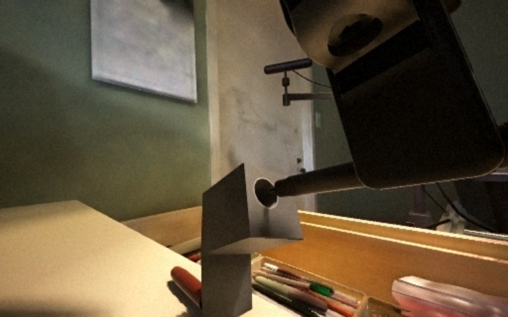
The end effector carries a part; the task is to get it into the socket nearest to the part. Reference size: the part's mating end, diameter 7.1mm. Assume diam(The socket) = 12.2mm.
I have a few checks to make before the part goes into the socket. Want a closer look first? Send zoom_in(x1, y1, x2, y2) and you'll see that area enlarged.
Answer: zoom_in(240, 130, 340, 230)
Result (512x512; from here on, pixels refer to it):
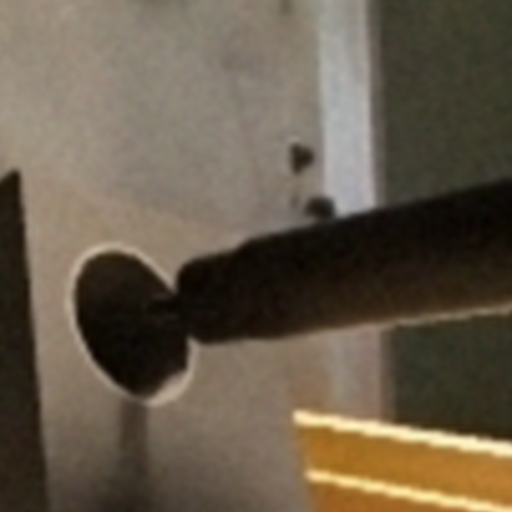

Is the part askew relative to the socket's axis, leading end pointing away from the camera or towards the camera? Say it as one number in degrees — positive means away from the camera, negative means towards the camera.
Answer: 10

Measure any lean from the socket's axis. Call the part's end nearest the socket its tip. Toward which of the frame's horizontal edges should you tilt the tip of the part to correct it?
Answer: Toward the bottom edge

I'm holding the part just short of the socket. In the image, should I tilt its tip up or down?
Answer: Down

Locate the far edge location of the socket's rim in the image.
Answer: x=177, y=298

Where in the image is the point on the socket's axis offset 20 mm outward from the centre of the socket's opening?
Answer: x=332, y=215

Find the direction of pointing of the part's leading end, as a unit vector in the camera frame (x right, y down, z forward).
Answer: [-0.58, 0.24, 0.78]

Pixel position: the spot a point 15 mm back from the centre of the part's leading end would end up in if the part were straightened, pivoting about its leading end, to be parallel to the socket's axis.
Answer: x=296, y=231

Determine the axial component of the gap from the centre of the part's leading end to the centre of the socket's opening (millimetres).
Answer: 1.7

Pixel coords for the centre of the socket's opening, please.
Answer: x=133, y=322

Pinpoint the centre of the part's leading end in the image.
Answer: x=150, y=310

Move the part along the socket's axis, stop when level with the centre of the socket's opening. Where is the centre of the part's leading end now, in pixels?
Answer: x=135, y=318

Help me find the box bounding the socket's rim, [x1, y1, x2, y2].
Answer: [73, 250, 190, 398]
